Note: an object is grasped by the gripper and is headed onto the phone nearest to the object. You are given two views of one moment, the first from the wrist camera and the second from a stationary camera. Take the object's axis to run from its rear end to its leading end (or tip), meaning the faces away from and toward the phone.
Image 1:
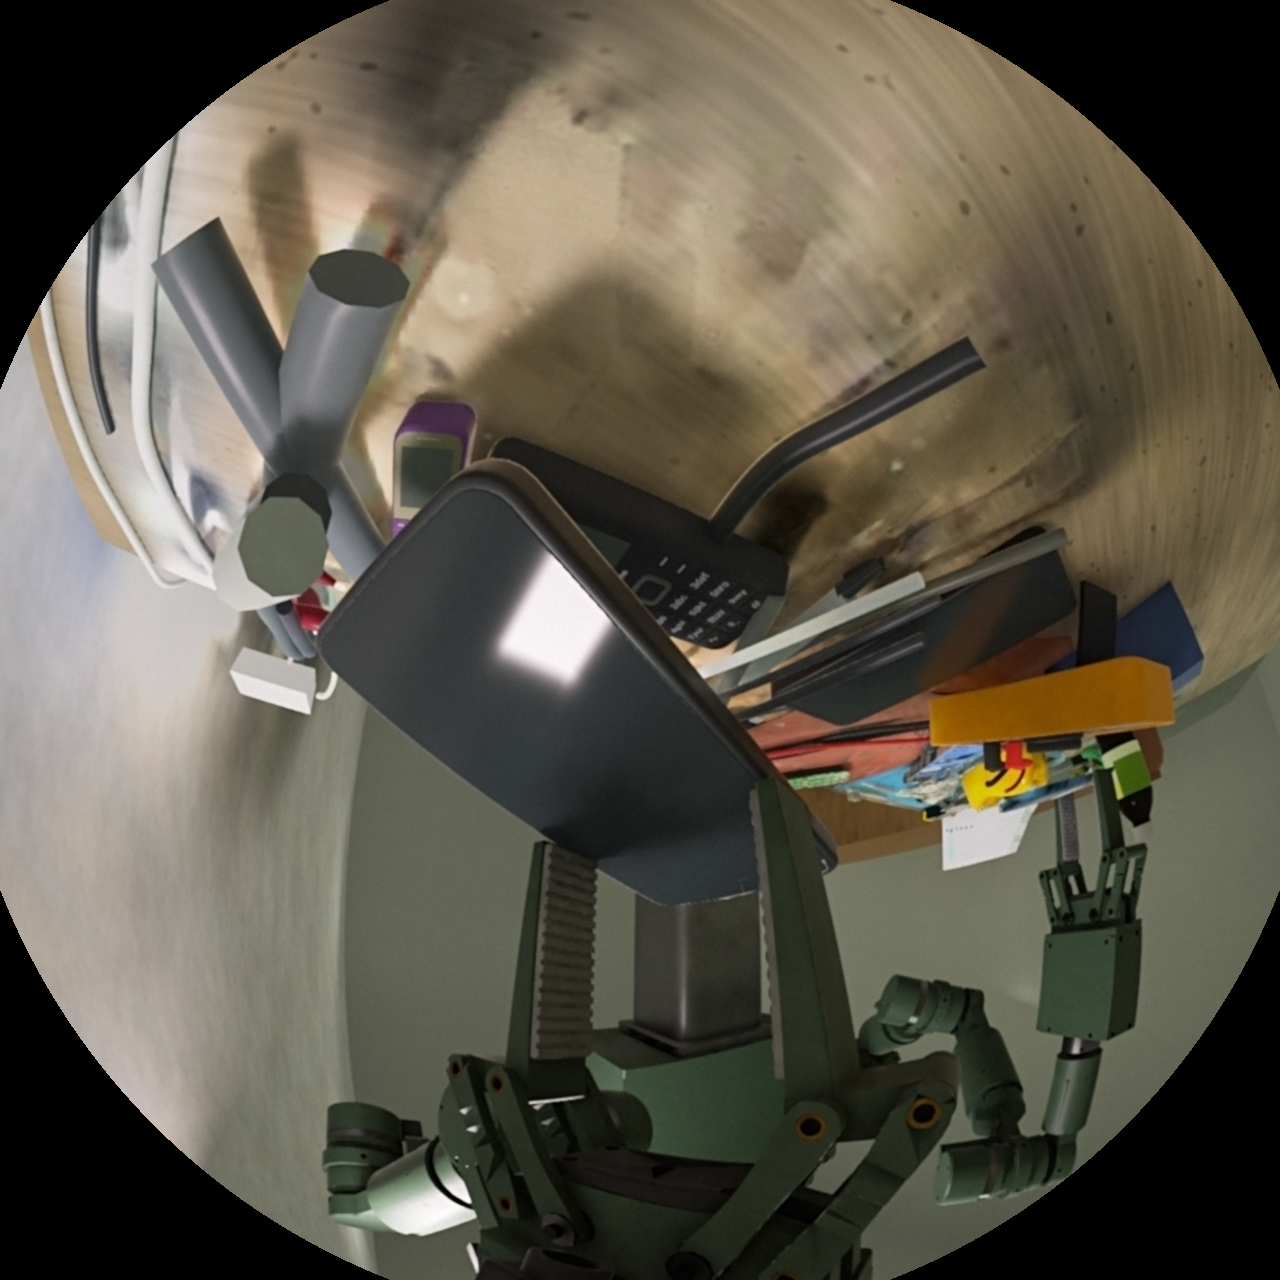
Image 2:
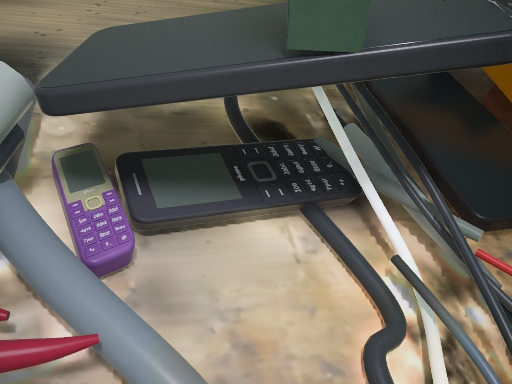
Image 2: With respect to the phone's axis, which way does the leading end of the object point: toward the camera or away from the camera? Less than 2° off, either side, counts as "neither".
Toward
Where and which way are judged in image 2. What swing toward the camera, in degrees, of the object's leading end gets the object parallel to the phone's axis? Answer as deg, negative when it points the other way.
-7
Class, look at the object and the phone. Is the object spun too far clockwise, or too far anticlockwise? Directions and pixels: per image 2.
clockwise
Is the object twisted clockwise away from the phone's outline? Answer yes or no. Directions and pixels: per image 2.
Yes
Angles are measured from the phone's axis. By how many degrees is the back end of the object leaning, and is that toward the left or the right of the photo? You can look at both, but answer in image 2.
19°, toward the left.
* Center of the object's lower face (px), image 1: (617, 766)
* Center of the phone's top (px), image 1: (619, 579)
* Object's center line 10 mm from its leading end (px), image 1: (612, 795)
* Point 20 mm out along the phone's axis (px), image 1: (616, 628)
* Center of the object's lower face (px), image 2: (271, 54)
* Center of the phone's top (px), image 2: (238, 172)
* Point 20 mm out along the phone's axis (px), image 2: (244, 139)
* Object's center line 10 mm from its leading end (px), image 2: (268, 28)
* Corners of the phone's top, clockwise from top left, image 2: (117, 151), (316, 136), (354, 192), (131, 220)
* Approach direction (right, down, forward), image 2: [-0.18, 0.72, 0.67]
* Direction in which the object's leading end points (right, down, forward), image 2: [0.14, 0.81, 0.57]
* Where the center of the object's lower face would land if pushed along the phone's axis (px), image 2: (245, 174)
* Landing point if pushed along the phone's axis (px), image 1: (624, 585)
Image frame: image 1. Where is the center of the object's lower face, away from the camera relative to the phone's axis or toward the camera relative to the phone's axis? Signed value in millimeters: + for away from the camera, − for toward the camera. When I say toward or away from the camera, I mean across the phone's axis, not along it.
3
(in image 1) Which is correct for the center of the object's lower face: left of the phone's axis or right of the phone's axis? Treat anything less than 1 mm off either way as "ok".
Right
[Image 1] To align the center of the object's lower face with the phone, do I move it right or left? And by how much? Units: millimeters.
2 mm left
